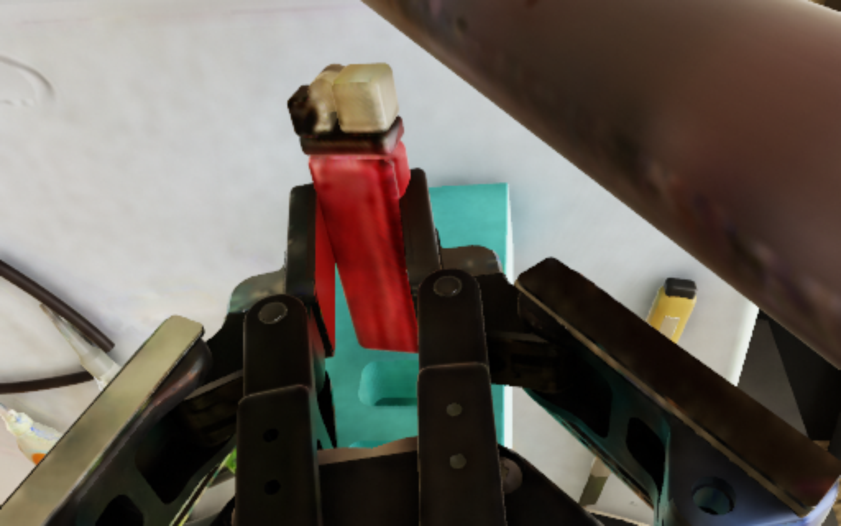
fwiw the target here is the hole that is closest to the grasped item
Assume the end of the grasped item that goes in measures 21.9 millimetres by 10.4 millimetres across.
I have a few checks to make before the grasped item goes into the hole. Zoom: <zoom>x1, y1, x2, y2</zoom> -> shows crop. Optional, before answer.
<zoom>200, 40, 610, 450</zoom>
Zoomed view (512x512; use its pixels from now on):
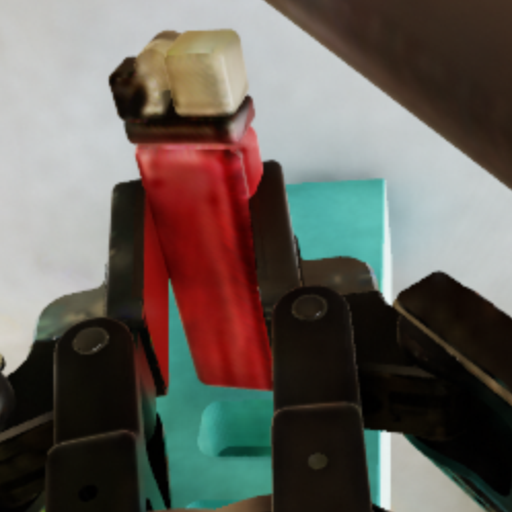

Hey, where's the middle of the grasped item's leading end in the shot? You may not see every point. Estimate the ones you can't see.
(248, 378)

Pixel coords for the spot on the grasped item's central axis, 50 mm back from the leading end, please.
(200, 180)

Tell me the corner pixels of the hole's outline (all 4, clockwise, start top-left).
(205, 401), (325, 398), (320, 456), (193, 457)

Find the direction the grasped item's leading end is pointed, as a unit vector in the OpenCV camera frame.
[0.16, 0.80, 0.58]

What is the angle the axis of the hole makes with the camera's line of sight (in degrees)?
42°

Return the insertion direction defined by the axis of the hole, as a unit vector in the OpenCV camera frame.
[0.14, 0.76, 0.63]

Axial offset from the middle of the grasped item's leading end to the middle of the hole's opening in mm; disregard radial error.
11.5 mm

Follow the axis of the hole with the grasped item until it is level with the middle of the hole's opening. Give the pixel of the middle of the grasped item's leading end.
(256, 414)

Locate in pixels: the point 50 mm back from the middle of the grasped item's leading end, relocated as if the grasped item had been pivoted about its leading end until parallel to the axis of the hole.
(205, 188)

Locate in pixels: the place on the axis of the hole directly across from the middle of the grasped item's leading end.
(252, 391)

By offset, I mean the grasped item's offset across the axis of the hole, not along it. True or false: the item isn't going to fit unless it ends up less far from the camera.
True

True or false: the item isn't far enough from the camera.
False

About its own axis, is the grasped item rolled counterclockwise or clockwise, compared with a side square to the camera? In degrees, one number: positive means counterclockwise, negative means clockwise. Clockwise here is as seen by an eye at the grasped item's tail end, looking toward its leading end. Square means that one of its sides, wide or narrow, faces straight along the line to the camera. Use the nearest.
-27

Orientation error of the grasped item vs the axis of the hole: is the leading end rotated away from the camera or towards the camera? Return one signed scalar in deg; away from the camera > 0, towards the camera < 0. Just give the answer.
-4

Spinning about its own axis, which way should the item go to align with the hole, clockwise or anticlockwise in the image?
It should go anticlockwise.

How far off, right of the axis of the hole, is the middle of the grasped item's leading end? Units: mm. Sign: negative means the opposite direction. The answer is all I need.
-0.3
